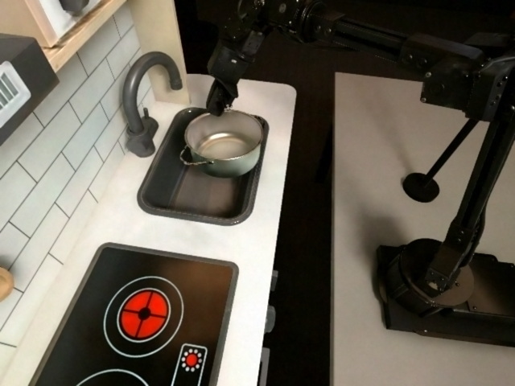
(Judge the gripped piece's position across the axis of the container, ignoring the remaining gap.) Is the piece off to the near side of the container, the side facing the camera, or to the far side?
near
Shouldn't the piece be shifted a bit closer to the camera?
No
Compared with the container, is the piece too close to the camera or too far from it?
Too close
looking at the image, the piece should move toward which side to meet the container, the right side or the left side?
the left side
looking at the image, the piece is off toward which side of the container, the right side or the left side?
the right side
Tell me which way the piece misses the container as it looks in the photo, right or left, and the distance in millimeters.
Right, 28.5 millimeters
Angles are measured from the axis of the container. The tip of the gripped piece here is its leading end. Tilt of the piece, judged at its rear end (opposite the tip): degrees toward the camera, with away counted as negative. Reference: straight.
-4°
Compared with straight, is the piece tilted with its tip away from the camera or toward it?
It's tilted with its tip toward the camera.
